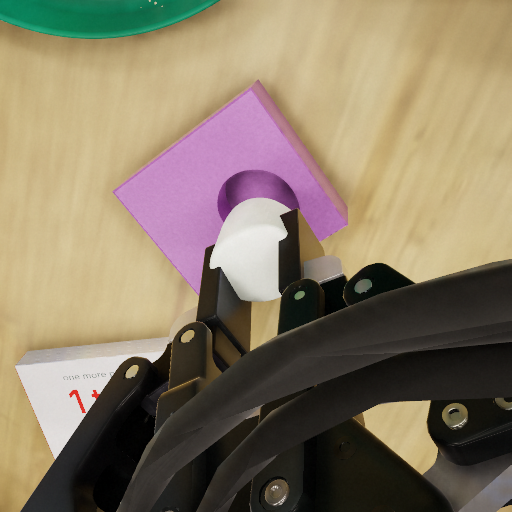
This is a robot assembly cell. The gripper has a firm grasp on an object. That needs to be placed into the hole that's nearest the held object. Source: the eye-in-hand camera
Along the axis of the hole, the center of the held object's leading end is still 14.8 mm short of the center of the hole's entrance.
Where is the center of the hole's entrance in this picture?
(258, 207)

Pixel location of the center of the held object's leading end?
(266, 231)

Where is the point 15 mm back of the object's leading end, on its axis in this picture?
(261, 248)

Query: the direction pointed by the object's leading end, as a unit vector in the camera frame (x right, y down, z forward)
[0.14, -0.43, 0.89]

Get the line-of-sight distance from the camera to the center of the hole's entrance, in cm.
22.5 cm

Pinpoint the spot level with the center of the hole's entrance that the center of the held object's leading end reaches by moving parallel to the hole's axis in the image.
(270, 216)

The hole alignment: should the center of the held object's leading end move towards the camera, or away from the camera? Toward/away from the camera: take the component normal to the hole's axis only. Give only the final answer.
towards

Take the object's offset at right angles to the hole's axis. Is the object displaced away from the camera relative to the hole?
Yes

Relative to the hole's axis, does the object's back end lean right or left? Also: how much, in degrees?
0°
